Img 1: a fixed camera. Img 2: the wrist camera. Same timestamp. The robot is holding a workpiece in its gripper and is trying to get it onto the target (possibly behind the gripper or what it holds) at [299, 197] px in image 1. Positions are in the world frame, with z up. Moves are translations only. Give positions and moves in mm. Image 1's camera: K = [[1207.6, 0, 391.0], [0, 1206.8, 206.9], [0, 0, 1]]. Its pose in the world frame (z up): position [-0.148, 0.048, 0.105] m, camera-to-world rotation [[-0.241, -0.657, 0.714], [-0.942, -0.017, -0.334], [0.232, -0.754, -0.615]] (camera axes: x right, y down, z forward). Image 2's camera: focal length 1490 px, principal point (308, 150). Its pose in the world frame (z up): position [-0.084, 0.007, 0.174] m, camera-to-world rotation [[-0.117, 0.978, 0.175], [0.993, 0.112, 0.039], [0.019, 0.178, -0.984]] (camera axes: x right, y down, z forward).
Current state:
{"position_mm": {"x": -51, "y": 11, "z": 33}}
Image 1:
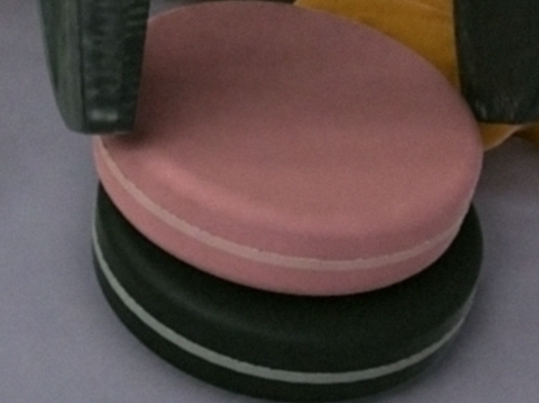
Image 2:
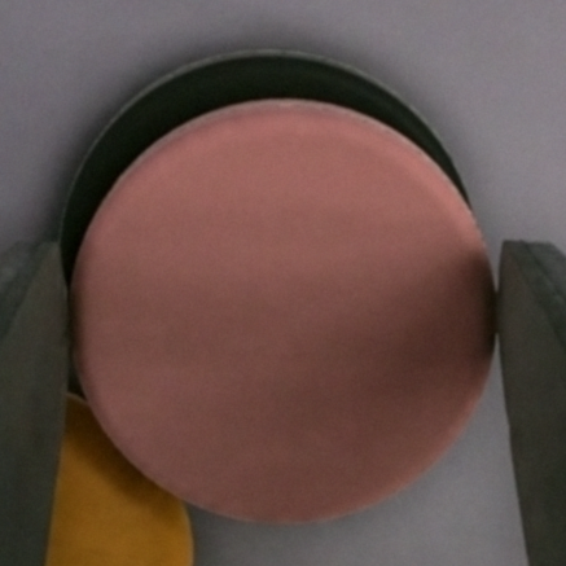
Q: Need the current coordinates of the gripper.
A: {"x": -51, "y": 11, "z": 33}
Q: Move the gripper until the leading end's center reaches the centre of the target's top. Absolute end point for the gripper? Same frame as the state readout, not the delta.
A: {"x": -53, "y": 9, "z": 31}
